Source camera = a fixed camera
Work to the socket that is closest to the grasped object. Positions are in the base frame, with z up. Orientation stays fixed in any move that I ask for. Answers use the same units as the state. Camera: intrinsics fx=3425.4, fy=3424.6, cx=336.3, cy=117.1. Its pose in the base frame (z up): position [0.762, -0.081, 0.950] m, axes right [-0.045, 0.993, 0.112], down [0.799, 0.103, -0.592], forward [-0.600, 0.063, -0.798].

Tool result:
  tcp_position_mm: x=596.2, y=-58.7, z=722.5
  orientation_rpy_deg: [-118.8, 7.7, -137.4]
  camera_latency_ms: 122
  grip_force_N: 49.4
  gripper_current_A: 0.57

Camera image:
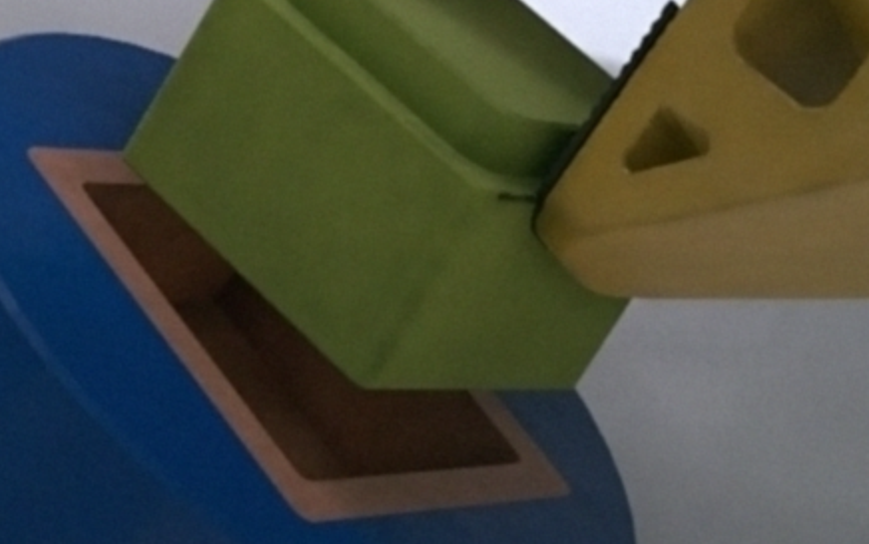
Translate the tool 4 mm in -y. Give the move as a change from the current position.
x=0.0, y=-4.0, z=0.0
